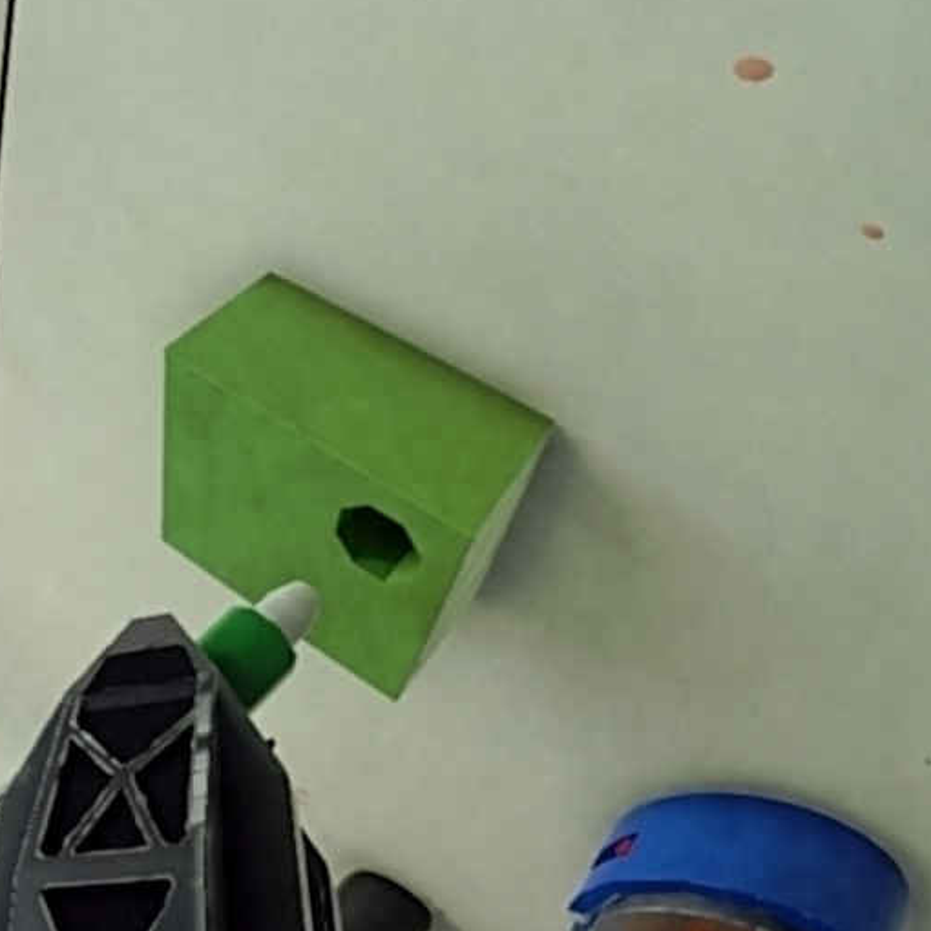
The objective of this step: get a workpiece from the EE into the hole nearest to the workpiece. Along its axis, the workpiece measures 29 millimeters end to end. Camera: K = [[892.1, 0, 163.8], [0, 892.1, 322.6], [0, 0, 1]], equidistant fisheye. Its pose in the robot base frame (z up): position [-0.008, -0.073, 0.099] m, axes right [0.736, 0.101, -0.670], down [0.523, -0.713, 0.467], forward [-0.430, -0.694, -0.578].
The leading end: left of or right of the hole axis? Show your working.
Leading end at (307, 594), hole at (376, 544)
Gap along the axis ≈ 11.3 mm
Pushed straight in, it lands at (355, 542)
Its miss has a component of 18.1 px left
Scale that way ≈ 7.17 px/mm
Offset = 18.1 / 7.17 = 2.5 mm
Answer: Left

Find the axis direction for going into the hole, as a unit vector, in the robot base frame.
[0.00, 0.00, -1.00]

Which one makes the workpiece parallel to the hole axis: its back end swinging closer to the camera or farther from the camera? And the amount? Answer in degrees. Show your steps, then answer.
If it were straight, the workpiece would be seen about 59° from end-on
It's seen about 61° from end-on
Its back end leans 61 - 59 = 2° farther from the camera, so its leading end points closer to the camera
Answer: Closer, 2°

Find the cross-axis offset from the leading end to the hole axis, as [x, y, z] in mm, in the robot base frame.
[2.9, 2.5, 0.0]

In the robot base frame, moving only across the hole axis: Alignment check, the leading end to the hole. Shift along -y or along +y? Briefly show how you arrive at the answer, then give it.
Move right ≈ 2.5 mm, along [0.99, -0.14, 0.00]
Move farther from the camera ≈ -2.9 mm, along [-0.14, -0.99, 0.00]
y: 2.5 × -0.14 + -2.9 × -0.99 = 2.5 mm
Answer: +y

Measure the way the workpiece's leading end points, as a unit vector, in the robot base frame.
[0.03, 0.03, -1.00]

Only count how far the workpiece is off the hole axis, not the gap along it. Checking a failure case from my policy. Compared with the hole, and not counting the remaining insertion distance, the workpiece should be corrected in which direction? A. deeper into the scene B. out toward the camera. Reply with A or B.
B

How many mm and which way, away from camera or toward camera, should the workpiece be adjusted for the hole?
2.9 mm toward the camera.

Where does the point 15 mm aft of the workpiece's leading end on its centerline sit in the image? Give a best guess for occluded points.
(232, 668)

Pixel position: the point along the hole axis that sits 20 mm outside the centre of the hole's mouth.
(289, 642)

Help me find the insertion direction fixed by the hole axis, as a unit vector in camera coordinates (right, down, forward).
[0.67, -0.47, 0.58]

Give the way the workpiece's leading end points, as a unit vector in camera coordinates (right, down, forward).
[0.70, -0.47, 0.54]
